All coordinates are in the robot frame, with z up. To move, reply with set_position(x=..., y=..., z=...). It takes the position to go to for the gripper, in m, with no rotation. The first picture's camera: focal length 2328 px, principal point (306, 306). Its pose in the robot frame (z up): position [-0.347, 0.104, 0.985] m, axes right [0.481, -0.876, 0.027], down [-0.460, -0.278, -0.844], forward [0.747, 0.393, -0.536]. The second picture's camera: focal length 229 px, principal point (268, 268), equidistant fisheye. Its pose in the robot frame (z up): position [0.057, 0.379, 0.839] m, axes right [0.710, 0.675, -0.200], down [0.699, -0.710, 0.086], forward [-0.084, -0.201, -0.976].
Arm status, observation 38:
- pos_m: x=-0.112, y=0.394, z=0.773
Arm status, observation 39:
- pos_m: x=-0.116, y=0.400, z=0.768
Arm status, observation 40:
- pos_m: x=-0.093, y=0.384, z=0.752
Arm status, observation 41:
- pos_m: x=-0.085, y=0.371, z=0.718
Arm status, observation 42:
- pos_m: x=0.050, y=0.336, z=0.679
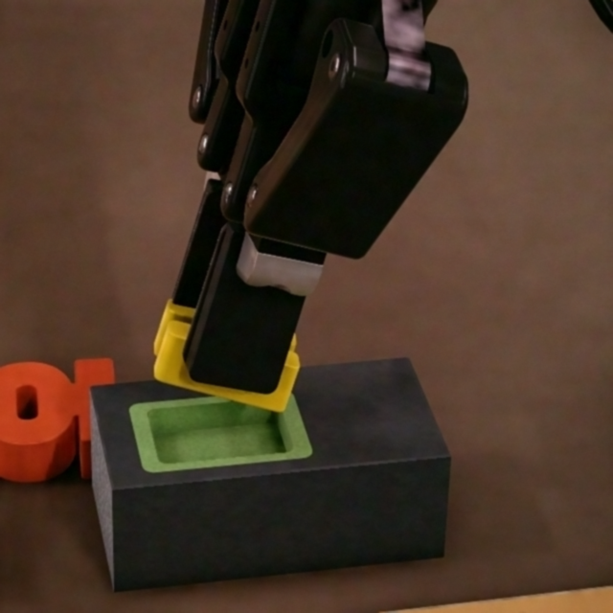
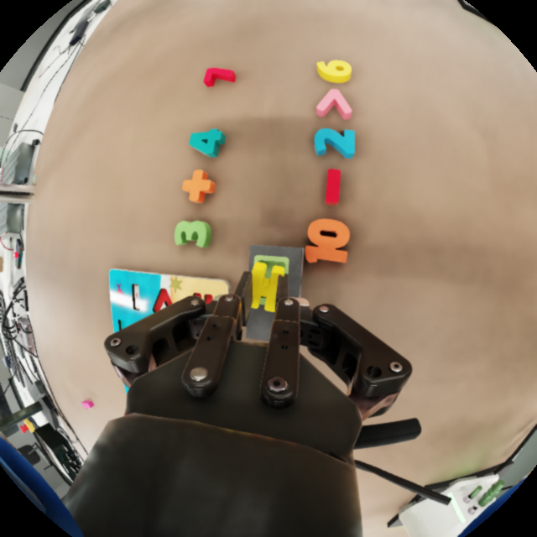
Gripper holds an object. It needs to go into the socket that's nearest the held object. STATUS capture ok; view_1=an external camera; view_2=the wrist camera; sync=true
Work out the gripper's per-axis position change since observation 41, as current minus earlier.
x=0.135, y=-0.035, z=-0.039
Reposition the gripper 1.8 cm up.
set_position(x=0.050, y=0.336, z=0.697)
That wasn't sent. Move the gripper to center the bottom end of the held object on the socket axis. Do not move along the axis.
set_position(x=0.050, y=0.336, z=0.679)
